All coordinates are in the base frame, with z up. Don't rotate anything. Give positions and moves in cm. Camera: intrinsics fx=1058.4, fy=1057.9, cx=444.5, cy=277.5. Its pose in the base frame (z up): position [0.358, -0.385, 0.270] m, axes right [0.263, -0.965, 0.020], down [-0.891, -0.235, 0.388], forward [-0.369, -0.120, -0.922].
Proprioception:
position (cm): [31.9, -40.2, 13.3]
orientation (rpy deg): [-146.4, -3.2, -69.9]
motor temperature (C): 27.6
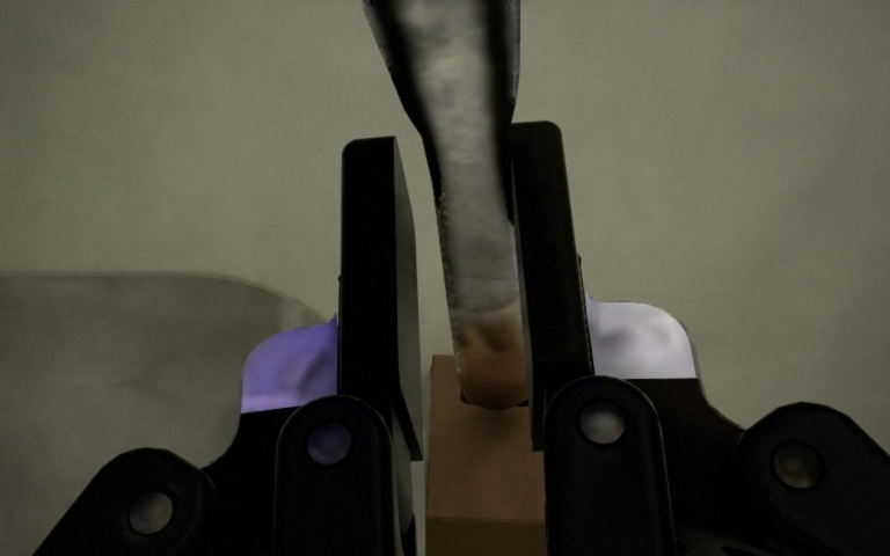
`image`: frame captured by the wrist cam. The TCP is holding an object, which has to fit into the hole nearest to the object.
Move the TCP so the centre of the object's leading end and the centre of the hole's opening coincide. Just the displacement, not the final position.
[-0.1, 0.0, -0.6]
